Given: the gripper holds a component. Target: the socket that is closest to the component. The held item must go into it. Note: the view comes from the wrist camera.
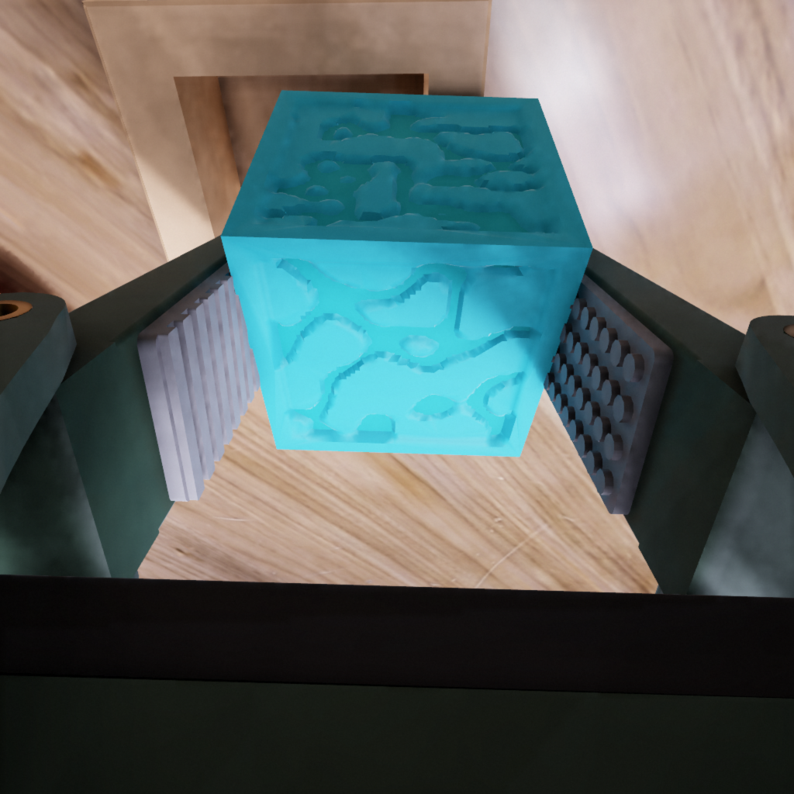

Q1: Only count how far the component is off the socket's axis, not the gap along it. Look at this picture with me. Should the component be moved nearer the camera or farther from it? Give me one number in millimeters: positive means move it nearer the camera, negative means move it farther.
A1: -4.1 mm
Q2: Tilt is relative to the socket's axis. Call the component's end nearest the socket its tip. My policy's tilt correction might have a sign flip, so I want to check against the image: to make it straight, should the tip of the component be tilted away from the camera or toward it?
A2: The tip should be tilted away from the camera.
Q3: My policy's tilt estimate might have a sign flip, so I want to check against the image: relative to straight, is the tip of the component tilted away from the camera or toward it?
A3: The tip is tilted toward the camera.
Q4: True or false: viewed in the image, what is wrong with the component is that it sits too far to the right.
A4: True
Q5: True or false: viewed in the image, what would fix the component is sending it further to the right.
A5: False
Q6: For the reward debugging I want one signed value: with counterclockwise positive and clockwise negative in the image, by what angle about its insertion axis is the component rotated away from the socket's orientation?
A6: -2°
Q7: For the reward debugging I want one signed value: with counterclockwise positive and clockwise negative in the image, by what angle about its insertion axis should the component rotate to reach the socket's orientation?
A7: 2°
